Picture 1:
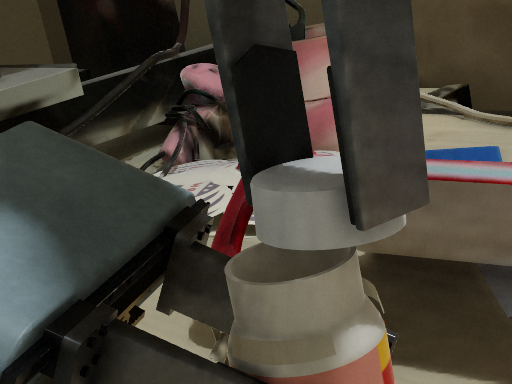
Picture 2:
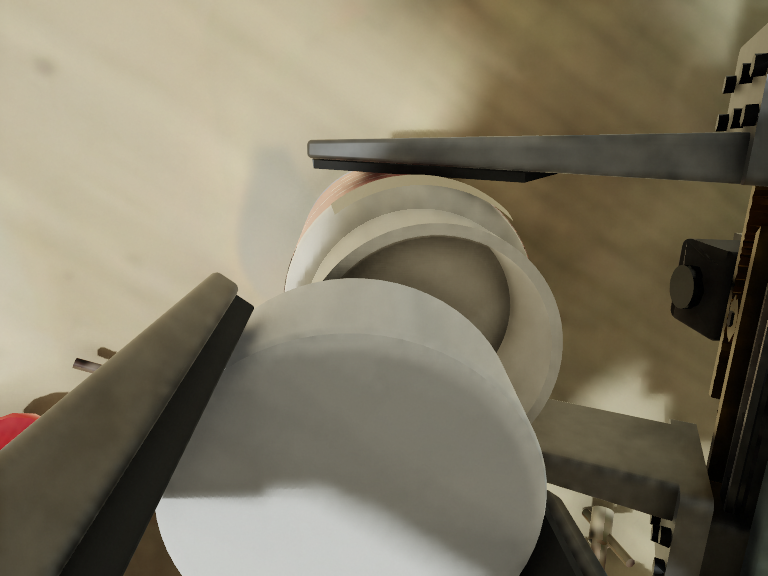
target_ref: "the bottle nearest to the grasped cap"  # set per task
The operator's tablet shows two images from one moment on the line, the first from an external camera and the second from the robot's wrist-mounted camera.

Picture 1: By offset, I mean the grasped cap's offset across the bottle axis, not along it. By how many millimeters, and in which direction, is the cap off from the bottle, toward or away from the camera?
5.1 mm away from the camera
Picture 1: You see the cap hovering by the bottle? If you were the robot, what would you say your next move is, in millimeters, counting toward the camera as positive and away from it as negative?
+5.1 mm
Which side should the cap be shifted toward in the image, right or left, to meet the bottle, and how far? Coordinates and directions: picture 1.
Left, 16.1 mm
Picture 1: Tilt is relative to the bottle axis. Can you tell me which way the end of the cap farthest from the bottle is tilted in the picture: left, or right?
Right
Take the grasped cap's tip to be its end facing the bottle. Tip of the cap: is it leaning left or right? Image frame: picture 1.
Left.
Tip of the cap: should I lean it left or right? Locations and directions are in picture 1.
Right.
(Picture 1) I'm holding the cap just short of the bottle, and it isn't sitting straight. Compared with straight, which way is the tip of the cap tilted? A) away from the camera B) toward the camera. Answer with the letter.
B
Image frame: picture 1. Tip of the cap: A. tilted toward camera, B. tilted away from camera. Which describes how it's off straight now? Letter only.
A
